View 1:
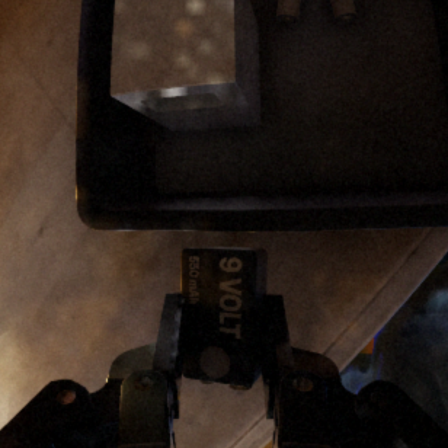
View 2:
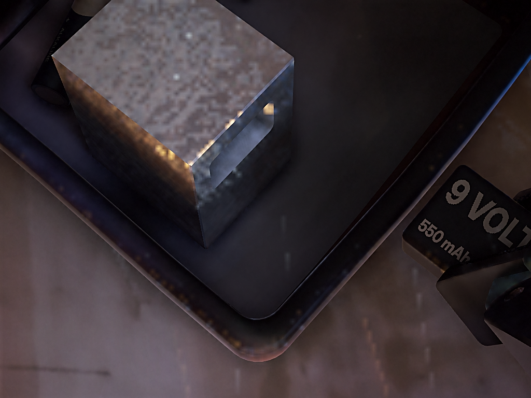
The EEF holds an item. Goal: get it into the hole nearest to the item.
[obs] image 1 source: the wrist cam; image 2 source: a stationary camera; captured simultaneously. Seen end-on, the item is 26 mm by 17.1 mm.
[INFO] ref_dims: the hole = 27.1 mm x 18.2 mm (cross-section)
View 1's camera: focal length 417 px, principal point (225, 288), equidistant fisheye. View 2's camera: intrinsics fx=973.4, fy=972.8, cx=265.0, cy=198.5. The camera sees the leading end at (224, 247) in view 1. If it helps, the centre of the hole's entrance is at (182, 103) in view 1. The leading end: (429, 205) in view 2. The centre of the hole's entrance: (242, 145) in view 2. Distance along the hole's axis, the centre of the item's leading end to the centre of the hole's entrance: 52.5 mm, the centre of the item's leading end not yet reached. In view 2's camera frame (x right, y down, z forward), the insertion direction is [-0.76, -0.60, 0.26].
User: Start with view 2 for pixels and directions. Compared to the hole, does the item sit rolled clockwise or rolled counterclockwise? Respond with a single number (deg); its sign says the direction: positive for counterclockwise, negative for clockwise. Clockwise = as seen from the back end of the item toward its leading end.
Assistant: 9

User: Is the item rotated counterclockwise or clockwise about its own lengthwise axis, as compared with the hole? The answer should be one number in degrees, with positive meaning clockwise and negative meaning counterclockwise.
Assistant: -9

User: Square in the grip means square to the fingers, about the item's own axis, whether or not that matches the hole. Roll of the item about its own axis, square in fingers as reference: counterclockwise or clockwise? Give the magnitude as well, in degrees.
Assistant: 21° counterclockwise
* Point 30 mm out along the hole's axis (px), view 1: (183, 183)
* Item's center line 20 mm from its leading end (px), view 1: (224, 306)
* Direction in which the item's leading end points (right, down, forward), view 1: [0.01, -0.99, -0.15]
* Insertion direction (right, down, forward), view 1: [-0.01, -0.99, -0.17]
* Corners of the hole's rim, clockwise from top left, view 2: (273, 97), (273, 127), (212, 191), (208, 164)
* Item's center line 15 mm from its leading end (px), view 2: (475, 240)
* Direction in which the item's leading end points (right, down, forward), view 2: [-0.75, -0.60, 0.28]
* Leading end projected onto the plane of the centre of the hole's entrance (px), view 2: (280, 94)
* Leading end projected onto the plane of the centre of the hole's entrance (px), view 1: (222, 93)
